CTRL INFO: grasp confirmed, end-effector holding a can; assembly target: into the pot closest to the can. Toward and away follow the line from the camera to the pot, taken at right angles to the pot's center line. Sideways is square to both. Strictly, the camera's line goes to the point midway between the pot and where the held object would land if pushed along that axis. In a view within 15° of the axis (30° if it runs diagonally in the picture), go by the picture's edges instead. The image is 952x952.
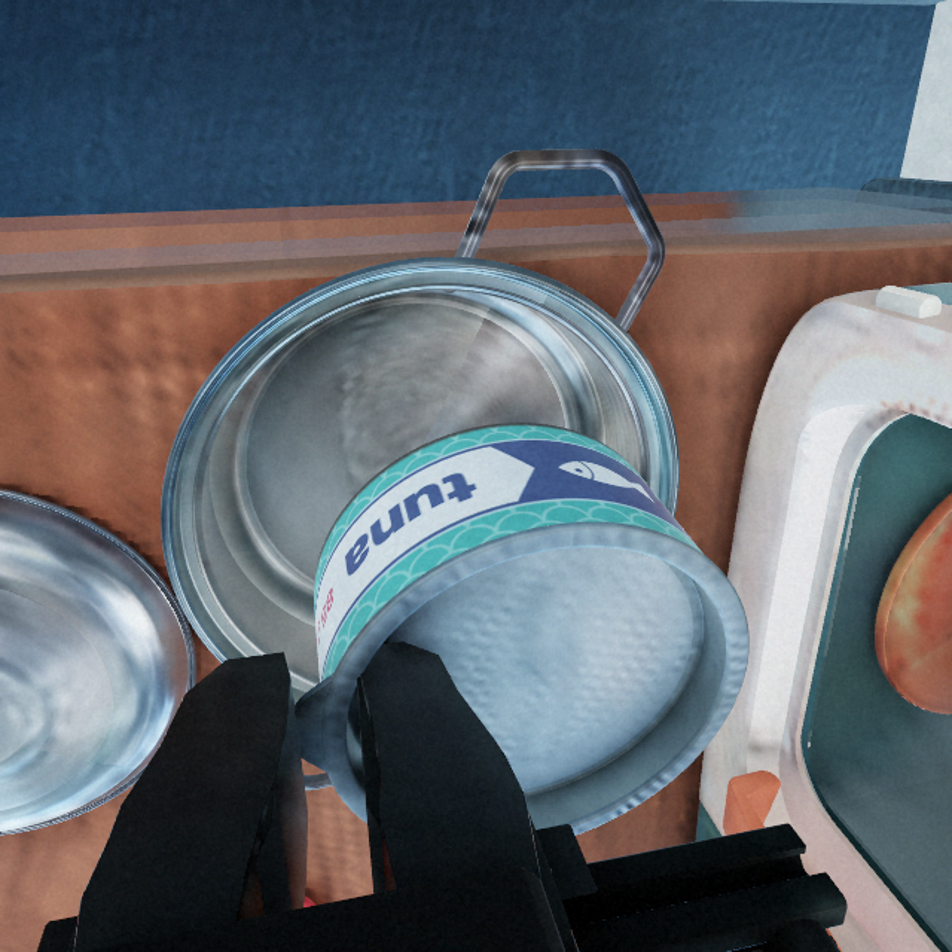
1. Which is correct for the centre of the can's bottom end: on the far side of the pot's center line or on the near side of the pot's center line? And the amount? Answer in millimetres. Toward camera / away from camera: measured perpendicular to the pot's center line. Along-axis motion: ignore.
Far side, 7.0 mm

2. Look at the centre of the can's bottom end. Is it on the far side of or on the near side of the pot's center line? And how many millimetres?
Far side, 7.0 mm

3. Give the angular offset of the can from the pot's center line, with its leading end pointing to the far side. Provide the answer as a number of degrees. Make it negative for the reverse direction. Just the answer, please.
-5

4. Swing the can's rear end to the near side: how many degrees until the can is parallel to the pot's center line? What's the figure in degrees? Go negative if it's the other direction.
5

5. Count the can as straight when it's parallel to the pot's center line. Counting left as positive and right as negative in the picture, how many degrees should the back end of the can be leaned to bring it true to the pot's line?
-3°

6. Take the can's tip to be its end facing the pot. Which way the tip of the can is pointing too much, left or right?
It points too much to the right.

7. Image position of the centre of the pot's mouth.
(441,526)

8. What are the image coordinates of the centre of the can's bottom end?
(493,579)

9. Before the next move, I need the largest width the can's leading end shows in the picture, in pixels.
356 px

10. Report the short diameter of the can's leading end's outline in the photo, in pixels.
274 px

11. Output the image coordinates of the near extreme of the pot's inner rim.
(330,293)

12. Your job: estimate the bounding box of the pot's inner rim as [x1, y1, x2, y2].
[174, 273, 672, 724]

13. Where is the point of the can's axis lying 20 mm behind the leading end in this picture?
(523,655)

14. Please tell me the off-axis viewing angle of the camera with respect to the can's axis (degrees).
41°

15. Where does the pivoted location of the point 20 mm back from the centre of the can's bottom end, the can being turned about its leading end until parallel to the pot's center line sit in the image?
(525,646)

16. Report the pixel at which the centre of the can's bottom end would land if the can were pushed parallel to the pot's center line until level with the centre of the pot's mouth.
(475,544)

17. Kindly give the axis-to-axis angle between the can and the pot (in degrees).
6°
